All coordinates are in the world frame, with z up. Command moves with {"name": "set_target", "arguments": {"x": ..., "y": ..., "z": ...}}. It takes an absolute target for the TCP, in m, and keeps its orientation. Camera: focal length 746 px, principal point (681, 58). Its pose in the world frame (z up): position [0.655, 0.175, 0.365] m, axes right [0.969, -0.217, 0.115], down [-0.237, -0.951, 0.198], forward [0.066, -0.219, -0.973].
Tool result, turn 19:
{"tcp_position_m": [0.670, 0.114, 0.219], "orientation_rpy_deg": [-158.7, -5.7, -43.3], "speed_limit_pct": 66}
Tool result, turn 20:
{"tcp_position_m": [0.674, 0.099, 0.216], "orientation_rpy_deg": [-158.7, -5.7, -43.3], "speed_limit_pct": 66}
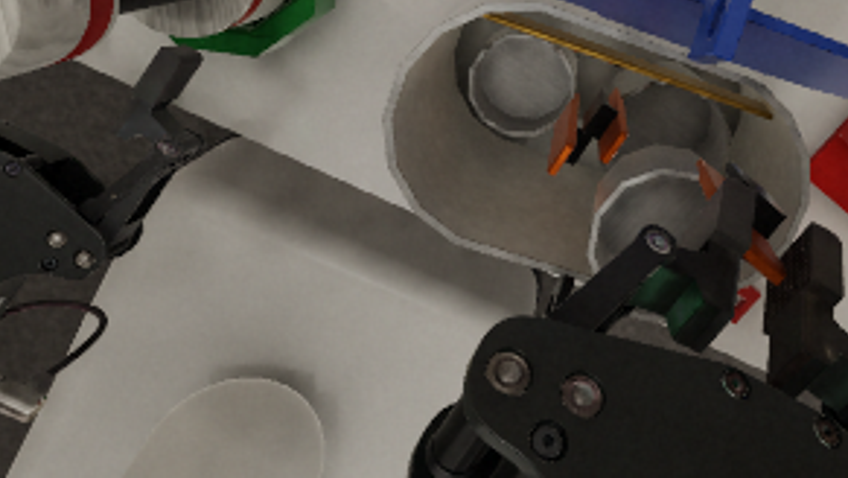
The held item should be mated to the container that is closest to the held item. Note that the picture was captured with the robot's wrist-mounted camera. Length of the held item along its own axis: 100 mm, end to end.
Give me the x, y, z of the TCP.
[0.674, 0.099, 0.216]

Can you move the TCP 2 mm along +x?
{"name": "set_target", "arguments": {"x": 0.676, "y": 0.099, "z": 0.216}}

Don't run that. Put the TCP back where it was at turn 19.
{"name": "set_target", "arguments": {"x": 0.670, "y": 0.114, "z": 0.219}}
